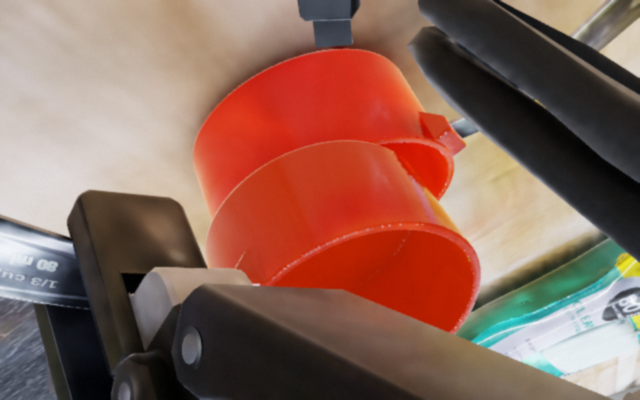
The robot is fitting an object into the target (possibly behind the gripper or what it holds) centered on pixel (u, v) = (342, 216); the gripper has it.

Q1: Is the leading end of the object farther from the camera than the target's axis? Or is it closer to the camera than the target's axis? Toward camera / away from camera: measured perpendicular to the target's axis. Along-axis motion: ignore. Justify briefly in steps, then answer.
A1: Leading end at (315, 228), target at (342, 216)
Gap along the axis ≈ 10.4 mm
Pushed straight in, it lands at (300, 196)
Its miss has a component of 35.0 px closer to the camera
Scale that way ≈ 1.57 px/mm
Offset = 35.0 / 1.57 = 22.3 mm
Answer: closer
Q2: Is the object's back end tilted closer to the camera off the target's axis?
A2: yes
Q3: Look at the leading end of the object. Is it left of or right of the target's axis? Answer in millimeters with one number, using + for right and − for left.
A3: -8.2
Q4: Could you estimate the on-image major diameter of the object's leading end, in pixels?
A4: 227 px
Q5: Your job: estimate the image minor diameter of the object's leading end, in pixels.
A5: 152 px
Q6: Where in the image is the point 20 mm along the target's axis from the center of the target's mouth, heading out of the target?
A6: (369, 274)
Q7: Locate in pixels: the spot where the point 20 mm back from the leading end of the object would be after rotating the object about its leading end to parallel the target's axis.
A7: (344, 295)
